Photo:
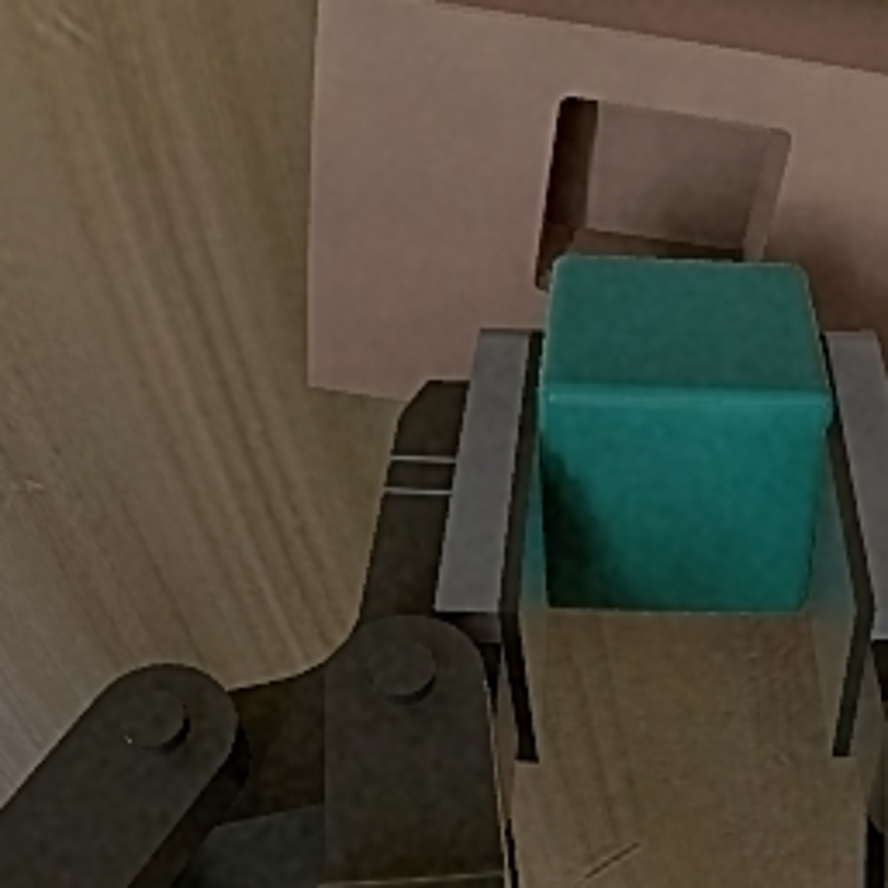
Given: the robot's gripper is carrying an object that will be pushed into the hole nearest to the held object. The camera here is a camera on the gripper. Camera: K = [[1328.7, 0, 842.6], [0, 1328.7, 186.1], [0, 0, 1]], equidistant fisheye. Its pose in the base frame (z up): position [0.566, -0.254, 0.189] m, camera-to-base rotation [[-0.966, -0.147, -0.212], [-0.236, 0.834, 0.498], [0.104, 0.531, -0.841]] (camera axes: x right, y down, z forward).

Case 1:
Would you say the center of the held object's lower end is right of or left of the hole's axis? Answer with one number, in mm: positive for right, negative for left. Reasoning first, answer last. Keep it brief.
Leading end at (673, 363), hole at (658, 213)
Gap along the axis ≈ 22.7 mm
Pushed straight in, it lands at (673, 244)
Its miss has a component of 16.0 px right
Scale that way ≈ 8.23 px/mm
Offset = 16.0 / 8.23 = 1.9 mm
=> 1.9
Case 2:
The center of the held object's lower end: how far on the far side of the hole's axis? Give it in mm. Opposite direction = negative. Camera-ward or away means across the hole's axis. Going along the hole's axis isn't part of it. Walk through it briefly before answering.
Leading end at (673, 363), hole at (658, 213)
Gap along the axis ≈ 22.7 mm
Pushed straight in, it lands at (673, 244)
Its miss has a component of 31.0 px farther from the camera
Scale that way ≈ 6.85 px/mm
Offset = 31.0 / 6.85 = 4.5 mm
=> 4.5
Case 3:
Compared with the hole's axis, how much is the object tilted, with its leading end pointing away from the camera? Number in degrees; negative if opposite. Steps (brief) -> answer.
If it were straight, the object would be seen about 40° from end-on
It's seen about 33° from end-on
Its rear end leans 40 - 33 = 7° closer to the camera, so its leading end points farther from the camera
=> 7
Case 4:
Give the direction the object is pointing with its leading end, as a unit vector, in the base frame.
[0.00, 0.12, -0.99]
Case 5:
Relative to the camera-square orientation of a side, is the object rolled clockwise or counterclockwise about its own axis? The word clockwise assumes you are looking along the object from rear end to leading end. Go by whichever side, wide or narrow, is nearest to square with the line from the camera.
clockwise
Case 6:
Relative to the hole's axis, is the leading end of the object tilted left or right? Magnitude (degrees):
left, 1 degree
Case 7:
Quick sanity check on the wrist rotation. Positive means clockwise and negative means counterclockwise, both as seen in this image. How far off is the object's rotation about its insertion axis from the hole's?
-6°
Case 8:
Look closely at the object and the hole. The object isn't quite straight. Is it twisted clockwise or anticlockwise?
anticlockwise
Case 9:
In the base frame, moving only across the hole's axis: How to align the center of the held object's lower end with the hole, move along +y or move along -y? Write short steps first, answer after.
Move right ≈ -1.9 mm, along [-0.99, -0.15, 0.00]
Move farther from the camera ≈ -4.5 mm, along [-0.15, 0.99, 0.00]
y: -1.9 × -0.15 + -4.5 × 0.99 = -4.2 mm
=> -y
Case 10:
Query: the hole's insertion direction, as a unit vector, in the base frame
[0.00, 0.00, -1.00]
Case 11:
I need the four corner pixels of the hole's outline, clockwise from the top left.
(560, 94), (794, 131), (746, 319), (532, 290)
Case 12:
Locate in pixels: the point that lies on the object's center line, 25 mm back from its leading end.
(680, 510)
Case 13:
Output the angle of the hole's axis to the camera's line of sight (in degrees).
33 degrees
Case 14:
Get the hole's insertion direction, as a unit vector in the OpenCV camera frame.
[-0.10, -0.53, 0.84]
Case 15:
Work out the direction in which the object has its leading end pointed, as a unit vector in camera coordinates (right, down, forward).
[-0.13, -0.43, 0.89]
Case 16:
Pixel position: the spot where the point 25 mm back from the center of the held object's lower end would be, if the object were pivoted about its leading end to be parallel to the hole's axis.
(675, 532)
